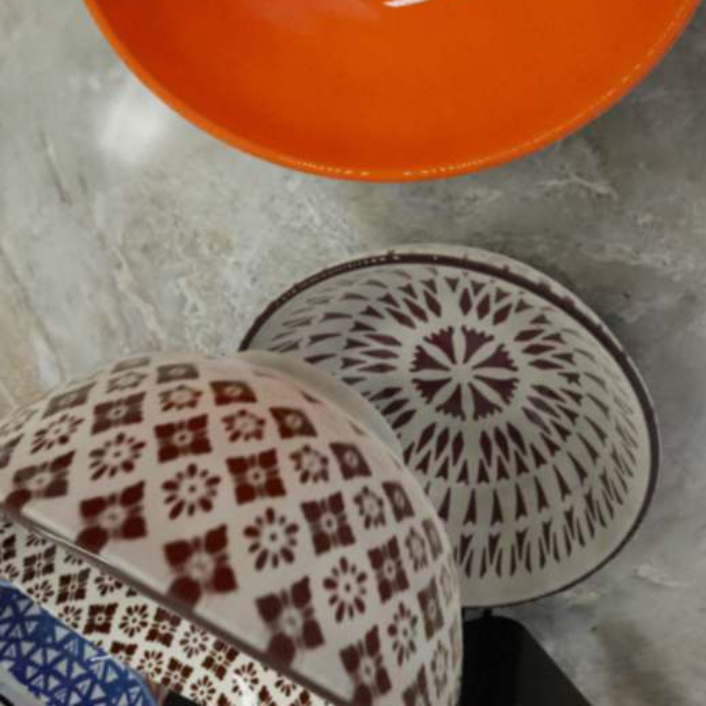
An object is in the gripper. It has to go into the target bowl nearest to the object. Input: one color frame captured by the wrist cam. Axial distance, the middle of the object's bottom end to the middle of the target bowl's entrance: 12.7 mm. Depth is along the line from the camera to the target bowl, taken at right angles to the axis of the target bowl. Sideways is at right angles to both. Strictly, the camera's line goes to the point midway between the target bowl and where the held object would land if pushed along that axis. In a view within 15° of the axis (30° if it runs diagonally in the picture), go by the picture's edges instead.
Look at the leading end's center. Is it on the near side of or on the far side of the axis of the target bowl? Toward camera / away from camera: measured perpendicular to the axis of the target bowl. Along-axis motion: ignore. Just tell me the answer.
Near side
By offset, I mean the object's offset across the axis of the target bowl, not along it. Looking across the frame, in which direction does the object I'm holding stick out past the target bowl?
To the left.
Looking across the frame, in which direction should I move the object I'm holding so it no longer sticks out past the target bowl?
To the right.
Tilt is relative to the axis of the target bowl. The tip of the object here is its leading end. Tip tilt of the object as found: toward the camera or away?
As found, the tip is tilted 18° toward the camera.
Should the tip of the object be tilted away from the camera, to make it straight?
Yes
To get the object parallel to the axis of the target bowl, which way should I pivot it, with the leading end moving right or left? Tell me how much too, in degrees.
Left, 3°
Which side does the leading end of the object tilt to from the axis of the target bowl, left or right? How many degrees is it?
Right, 3°
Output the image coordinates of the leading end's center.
(303, 428)
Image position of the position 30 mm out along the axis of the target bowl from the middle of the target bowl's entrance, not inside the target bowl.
(404, 552)
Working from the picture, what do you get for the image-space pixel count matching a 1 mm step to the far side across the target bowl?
3.0
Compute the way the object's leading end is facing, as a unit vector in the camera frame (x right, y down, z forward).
[0.35, -0.78, 0.53]
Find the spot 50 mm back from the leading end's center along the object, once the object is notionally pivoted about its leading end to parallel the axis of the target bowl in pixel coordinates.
(212, 590)
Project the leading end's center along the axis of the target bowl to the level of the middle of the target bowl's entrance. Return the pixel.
(321, 398)
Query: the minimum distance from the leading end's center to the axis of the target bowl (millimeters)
33 mm
